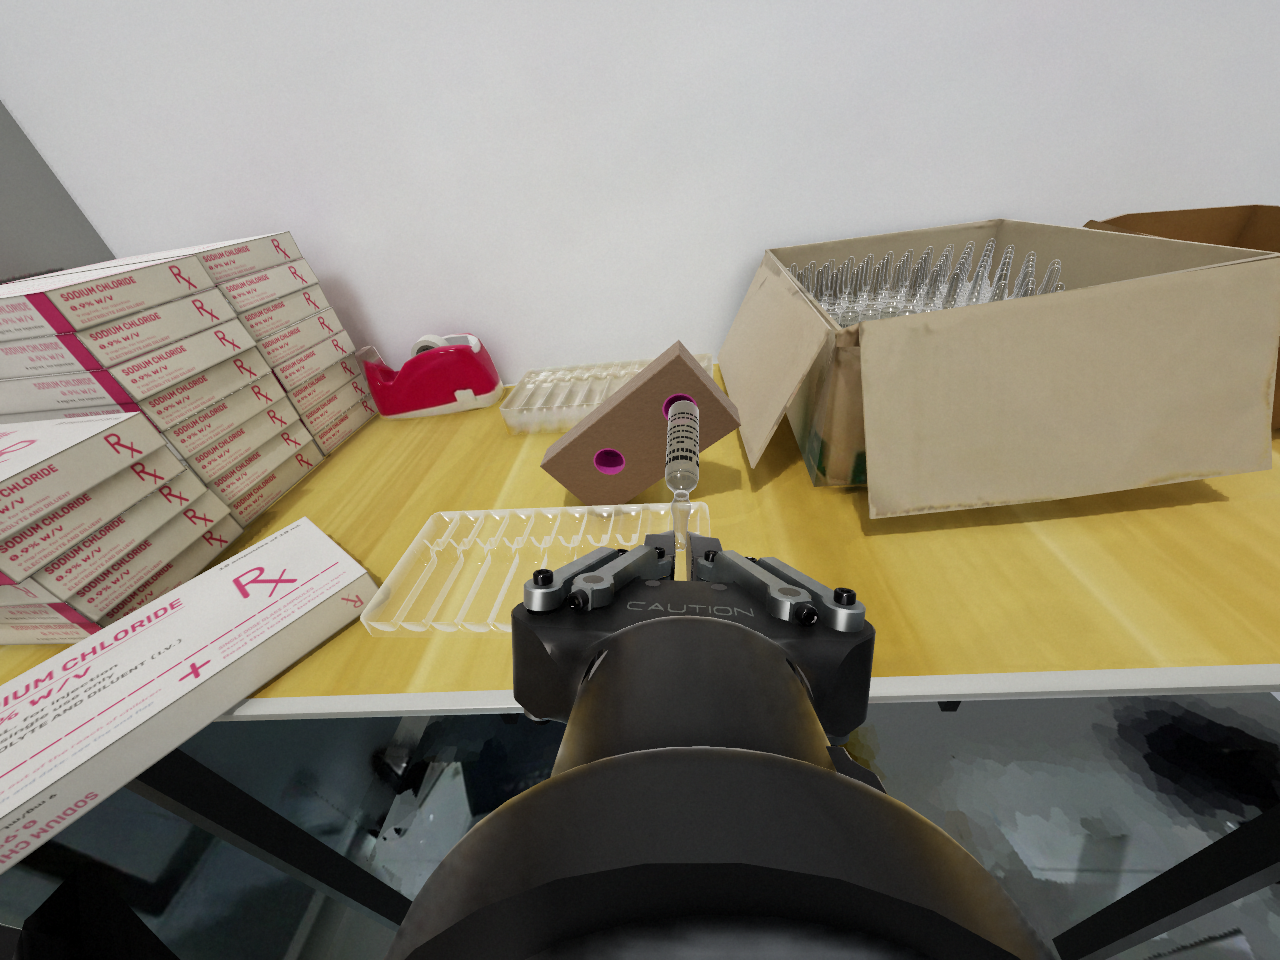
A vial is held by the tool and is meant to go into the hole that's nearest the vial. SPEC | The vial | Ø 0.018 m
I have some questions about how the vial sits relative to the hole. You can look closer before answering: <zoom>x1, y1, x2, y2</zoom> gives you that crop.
<zoom>610, 340, 750, 480</zoom>
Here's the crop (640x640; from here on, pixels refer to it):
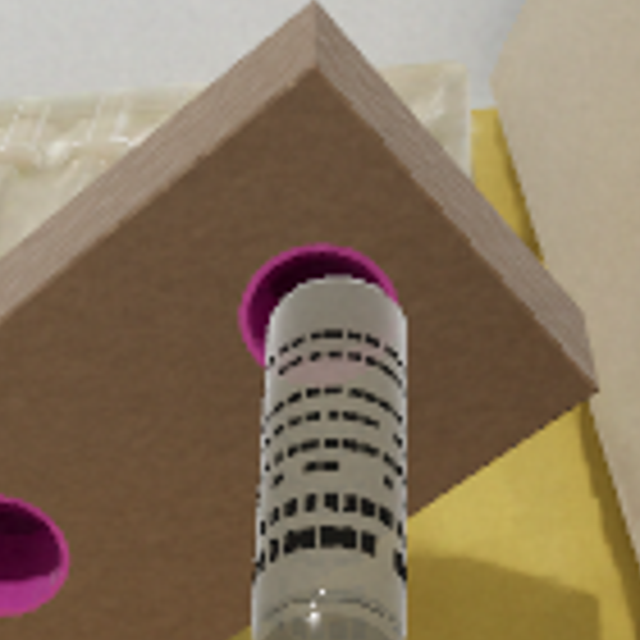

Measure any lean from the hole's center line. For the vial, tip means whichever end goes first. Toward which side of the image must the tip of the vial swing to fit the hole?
Left

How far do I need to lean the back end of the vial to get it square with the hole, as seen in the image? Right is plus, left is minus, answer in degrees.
2°

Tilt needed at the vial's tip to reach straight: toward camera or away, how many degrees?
Away, 17°

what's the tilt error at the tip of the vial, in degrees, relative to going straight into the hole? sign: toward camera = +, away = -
+17°

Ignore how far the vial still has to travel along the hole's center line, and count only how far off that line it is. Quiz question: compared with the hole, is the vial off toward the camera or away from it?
Toward it

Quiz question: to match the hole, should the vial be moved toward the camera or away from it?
Away from it
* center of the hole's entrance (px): (319, 317)
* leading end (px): (337, 322)
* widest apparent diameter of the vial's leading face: 137 px
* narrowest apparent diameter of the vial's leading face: 98 px
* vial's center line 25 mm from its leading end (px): (333, 466)
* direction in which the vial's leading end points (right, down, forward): [0.08, -0.80, 0.60]
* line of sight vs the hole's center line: 28°
